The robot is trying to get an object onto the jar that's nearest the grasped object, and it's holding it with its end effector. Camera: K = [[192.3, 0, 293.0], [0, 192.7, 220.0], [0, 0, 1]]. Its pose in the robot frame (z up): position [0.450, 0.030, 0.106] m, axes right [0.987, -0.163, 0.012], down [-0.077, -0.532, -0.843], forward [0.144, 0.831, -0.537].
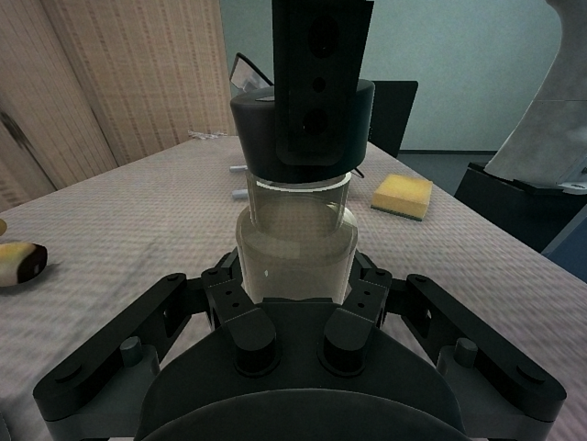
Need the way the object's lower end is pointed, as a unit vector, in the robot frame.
[0.14, 0.12, -0.98]
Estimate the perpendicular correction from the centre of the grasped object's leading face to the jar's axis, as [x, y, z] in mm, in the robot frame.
[-3.1, -0.3, 0.0]
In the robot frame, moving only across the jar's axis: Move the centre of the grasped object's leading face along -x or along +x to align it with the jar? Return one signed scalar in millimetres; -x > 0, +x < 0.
3
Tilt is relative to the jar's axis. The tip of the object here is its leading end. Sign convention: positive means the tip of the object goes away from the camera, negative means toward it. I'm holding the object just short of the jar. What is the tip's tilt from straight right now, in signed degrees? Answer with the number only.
9
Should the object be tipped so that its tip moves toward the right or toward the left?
Its tip should move toward the left.
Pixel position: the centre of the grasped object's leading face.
[304, 154]
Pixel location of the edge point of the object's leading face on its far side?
[303, 135]
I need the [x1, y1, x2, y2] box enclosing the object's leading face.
[246, 134, 365, 184]
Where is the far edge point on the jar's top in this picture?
[298, 157]
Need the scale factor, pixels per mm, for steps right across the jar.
1.9
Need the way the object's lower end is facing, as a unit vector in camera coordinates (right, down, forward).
[0.10, 0.75, 0.65]
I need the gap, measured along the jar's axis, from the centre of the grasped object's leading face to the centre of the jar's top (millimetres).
8 mm
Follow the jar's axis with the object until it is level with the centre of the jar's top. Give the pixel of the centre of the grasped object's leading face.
[303, 170]
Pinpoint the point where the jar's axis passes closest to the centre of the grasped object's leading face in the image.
[298, 154]
